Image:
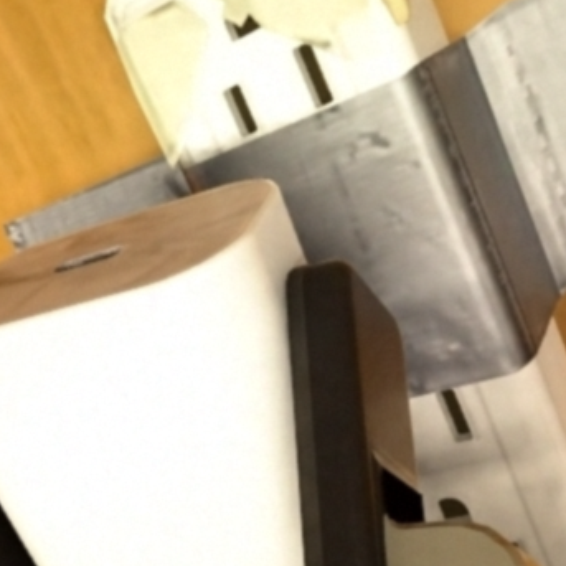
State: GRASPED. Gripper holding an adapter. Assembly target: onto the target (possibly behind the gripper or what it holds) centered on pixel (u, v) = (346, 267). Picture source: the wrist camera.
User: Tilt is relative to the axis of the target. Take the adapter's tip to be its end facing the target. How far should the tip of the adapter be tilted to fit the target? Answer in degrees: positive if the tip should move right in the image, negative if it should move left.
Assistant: +7.4°

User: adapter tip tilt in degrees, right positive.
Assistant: -7.4

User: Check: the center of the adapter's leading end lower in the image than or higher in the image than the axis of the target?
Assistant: Lower

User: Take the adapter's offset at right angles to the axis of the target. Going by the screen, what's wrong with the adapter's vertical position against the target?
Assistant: It's low

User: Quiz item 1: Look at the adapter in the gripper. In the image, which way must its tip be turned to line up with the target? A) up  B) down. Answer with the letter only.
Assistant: B

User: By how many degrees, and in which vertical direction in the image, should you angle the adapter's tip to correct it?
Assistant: 7.2° down

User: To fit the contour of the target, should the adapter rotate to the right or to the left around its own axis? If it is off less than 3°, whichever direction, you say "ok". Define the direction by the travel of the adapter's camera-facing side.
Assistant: Left

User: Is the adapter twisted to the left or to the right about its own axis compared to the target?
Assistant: Right

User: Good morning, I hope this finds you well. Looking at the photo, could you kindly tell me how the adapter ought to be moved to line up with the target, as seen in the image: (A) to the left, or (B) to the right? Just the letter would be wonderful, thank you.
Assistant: B

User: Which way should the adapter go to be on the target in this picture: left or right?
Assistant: right
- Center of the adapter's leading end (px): (197, 357)
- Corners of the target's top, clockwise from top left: (180, 170), (407, 66), (524, 372), (296, 430)
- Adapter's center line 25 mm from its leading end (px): (130, 472)
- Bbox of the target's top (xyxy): [180, 66, 524, 430]
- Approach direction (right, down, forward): [0.40, -0.38, 0.83]
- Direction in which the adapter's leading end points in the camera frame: [0.28, -0.51, 0.82]
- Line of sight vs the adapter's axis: 35.2°
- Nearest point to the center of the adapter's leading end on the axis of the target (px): (271, 345)
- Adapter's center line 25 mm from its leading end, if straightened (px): (101, 443)
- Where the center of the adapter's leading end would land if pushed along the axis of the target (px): (283, 280)
